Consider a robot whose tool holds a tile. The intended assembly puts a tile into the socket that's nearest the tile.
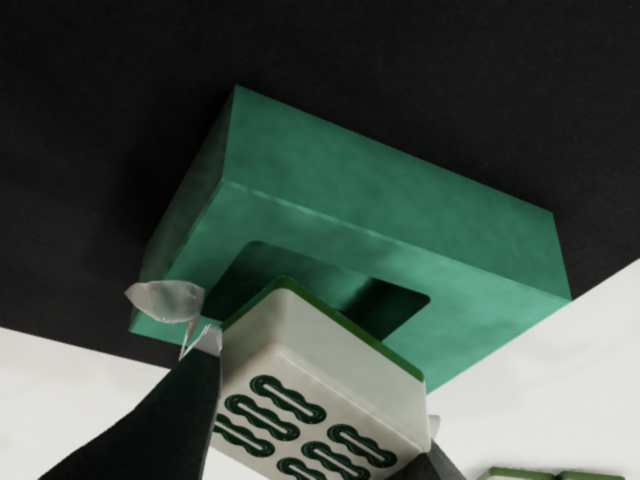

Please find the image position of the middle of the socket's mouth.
(311, 306)

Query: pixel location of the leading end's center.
(309, 361)

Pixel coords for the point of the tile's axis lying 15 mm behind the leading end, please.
(305, 414)

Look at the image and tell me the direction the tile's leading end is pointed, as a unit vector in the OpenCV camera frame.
[0.04, -0.60, 0.80]

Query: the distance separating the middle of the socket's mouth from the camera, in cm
16.1 cm

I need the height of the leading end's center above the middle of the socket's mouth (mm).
10.3

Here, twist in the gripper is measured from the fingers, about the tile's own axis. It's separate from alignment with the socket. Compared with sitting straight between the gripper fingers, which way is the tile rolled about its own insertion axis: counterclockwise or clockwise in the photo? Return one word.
clockwise

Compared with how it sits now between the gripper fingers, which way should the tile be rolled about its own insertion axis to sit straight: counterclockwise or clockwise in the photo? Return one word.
counterclockwise

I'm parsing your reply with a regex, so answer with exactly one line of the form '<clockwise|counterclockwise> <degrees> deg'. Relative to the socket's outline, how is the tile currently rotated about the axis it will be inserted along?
clockwise 14 deg

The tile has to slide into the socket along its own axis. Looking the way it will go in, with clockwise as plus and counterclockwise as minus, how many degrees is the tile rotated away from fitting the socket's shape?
+14°

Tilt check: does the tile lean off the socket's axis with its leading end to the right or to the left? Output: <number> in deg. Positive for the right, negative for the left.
1

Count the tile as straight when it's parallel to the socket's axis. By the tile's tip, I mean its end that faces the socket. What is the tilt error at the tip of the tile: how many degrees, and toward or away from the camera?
16° away from the camera

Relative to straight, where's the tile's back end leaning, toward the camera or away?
It's leaning toward the camera.

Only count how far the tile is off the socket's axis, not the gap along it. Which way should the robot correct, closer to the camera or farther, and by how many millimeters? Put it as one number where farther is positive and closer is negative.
-7.4 mm

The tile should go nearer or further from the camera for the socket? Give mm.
Nearer, 7.4 mm.
